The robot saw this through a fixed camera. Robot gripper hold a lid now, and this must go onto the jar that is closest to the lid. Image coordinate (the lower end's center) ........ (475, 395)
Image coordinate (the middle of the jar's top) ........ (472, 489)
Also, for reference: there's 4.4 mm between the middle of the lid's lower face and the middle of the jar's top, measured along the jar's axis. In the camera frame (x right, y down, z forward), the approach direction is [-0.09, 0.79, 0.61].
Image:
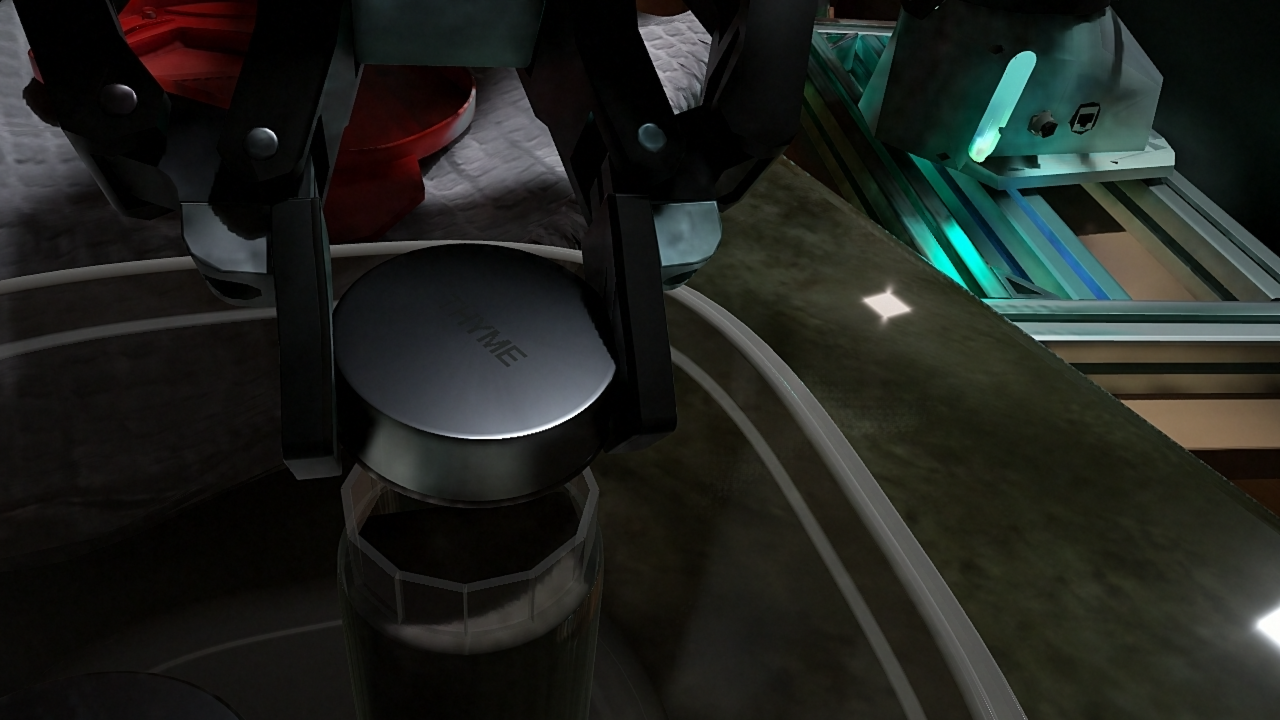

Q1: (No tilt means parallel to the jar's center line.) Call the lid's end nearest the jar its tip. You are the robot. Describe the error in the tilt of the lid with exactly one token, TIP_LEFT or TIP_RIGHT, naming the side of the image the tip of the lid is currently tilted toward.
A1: TIP_LEFT
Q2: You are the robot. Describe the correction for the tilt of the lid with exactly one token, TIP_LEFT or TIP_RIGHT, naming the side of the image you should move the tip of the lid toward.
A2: TIP_RIGHT
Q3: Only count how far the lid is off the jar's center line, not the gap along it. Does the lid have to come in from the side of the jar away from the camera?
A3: Yes
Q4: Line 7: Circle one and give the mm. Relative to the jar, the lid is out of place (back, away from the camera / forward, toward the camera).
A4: Back, away from the camera, 16.3 mm
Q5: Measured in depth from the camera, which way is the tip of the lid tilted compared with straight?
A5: Away from the camera
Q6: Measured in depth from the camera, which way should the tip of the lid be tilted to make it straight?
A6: Toward the camera
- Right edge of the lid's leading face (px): (613, 397)
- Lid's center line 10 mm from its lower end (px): (478, 350)
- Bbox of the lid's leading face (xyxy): [329, 302, 614, 509]
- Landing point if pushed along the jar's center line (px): (475, 416)
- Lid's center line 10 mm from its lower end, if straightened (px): (474, 345)
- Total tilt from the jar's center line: 7°
